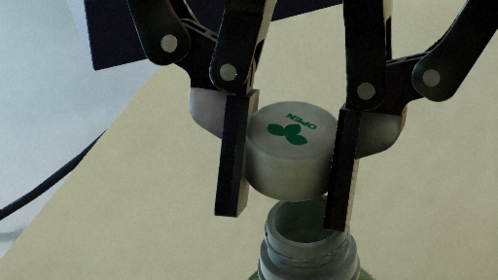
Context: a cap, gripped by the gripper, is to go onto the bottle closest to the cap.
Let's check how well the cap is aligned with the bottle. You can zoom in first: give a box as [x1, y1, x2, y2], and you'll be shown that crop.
[220, 90, 400, 270]
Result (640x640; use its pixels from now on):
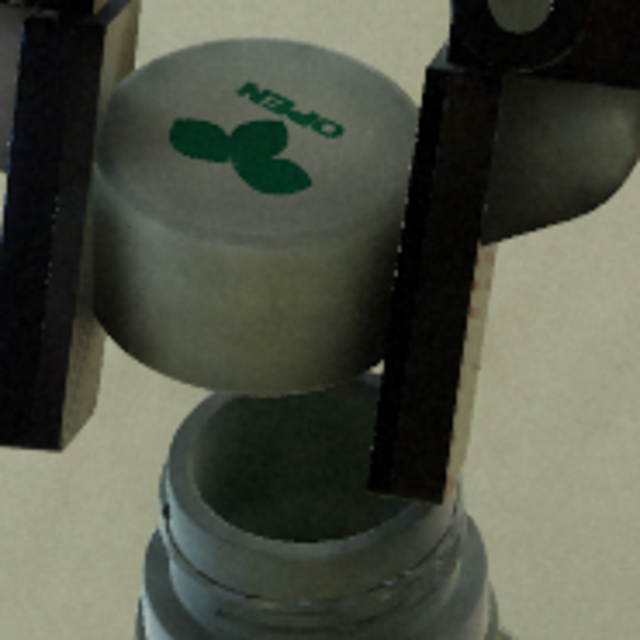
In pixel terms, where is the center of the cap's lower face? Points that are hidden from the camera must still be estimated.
(255, 290)
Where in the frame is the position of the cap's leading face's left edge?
(83, 290)
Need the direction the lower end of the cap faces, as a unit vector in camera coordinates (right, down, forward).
[-0.02, 0.78, 0.63]
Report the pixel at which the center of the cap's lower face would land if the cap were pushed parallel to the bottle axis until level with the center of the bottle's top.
(263, 424)
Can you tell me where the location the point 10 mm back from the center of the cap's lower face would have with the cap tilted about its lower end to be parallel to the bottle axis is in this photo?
(250, 204)
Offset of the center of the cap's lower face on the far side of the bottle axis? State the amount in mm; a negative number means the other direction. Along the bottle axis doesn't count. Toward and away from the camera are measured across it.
+5
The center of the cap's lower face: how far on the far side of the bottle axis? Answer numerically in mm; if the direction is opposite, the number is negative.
+5
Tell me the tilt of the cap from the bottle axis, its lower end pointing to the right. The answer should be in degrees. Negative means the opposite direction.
-4
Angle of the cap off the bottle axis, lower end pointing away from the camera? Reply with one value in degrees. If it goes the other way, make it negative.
-2
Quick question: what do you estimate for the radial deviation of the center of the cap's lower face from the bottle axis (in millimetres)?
6
